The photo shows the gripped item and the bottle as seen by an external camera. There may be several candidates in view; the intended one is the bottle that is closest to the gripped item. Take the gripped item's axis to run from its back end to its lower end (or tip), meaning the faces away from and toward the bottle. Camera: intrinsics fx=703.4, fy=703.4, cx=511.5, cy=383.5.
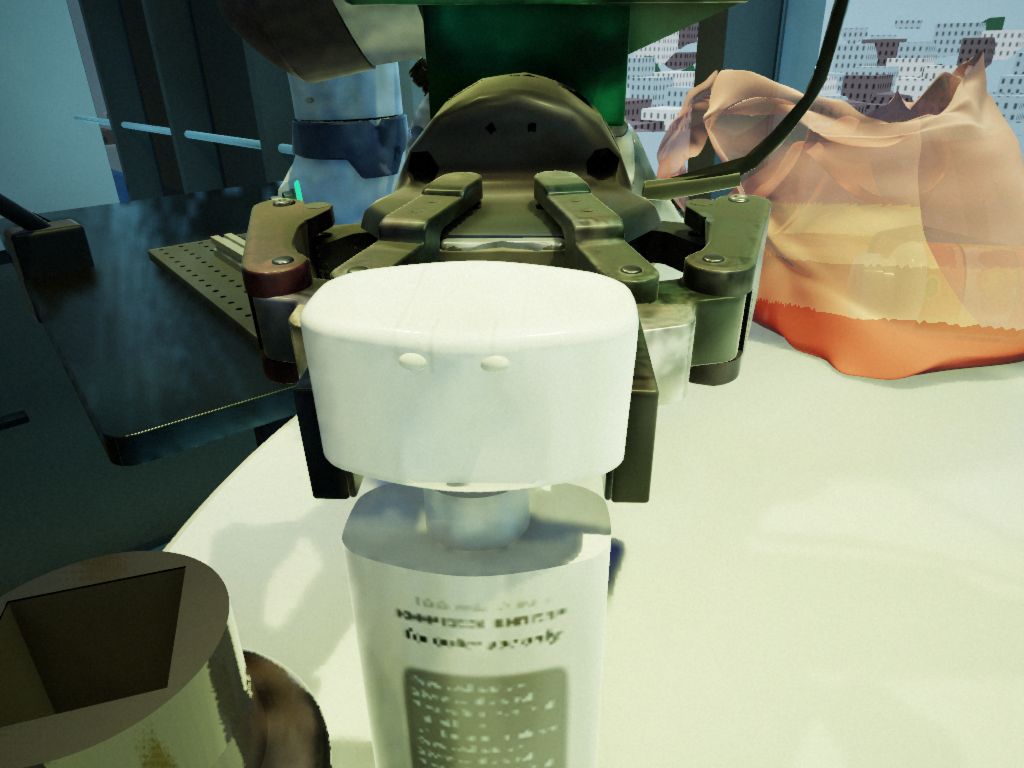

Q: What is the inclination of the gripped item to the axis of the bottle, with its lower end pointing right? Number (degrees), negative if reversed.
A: -0.2
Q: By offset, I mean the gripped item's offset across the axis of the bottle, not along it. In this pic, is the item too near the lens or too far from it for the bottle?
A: Too near
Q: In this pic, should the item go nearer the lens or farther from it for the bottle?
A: Farther
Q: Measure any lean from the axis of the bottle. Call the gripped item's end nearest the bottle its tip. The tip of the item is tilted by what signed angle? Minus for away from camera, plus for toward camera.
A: -3.1°
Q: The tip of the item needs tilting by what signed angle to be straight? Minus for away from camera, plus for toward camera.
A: +3.1°
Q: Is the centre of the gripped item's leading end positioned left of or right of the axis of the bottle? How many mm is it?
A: Right, 0.2 mm
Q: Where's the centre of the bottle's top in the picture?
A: (475, 467)
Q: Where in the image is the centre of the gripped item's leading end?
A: (475, 433)
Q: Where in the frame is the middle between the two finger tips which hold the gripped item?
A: (476, 455)
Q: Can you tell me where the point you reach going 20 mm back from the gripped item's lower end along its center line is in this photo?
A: (471, 315)
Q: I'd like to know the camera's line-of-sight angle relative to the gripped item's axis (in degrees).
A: 57.2°
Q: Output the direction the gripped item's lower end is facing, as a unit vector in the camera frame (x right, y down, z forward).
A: [0.01, 0.88, 0.48]
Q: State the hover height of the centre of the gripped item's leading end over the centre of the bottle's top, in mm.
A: 9.1 mm
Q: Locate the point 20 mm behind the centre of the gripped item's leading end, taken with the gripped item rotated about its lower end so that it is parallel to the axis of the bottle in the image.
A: (470, 312)
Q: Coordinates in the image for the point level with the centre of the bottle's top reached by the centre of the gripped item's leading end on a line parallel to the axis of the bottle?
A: (477, 482)
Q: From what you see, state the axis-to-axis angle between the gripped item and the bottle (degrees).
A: 3.1°
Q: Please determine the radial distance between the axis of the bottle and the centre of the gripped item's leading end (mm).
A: 4.4 mm
